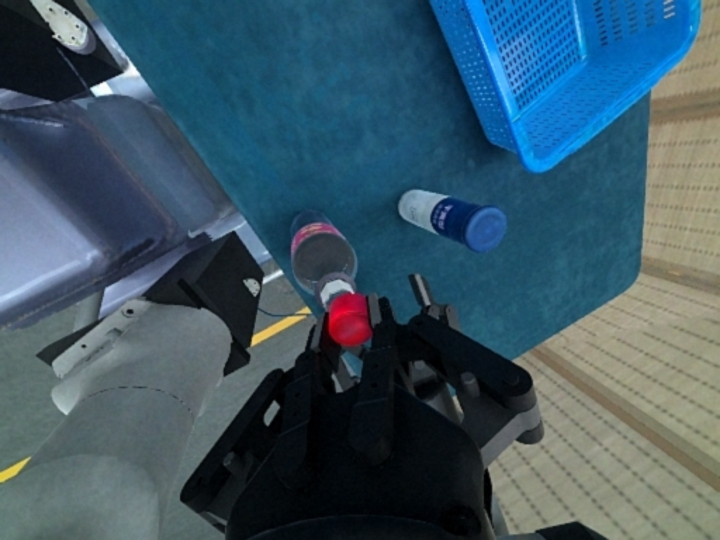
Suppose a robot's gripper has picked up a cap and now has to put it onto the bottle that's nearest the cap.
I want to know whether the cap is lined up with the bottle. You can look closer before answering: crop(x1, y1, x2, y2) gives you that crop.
crop(280, 240, 430, 390)
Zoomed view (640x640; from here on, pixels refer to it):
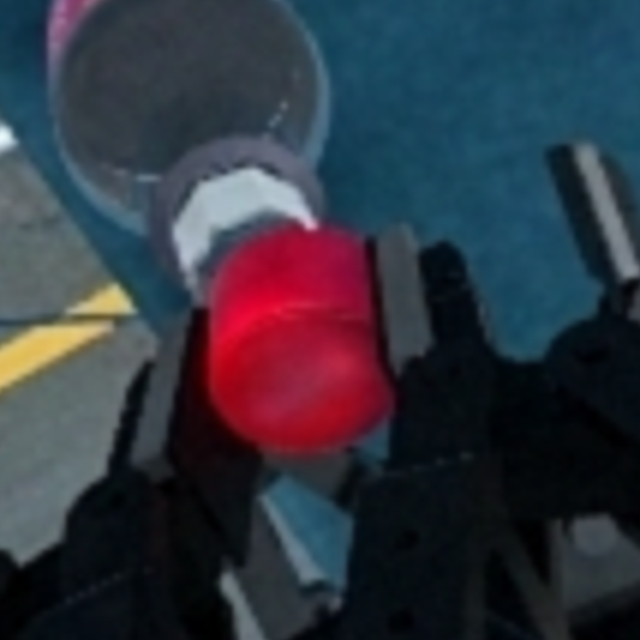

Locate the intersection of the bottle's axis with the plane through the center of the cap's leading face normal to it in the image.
(266, 293)

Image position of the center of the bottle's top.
(259, 274)

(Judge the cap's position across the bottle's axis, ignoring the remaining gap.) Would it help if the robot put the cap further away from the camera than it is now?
No

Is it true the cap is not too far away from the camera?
No

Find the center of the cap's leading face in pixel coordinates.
(303, 301)

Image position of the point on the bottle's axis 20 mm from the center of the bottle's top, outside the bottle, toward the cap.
(284, 340)

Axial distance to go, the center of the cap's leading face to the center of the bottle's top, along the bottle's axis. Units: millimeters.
6.3 mm

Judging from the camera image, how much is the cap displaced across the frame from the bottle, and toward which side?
5.0 mm toward the right

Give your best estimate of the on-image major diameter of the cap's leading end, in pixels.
185 px

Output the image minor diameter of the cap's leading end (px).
145 px

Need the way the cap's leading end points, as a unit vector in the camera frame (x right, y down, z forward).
[-0.07, -0.51, 0.86]

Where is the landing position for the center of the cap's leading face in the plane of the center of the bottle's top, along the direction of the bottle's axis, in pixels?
(295, 282)

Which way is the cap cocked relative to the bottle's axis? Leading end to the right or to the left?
right

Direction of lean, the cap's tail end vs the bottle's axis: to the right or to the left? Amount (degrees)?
left, 13°

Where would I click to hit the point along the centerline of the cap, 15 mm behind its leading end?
(307, 366)
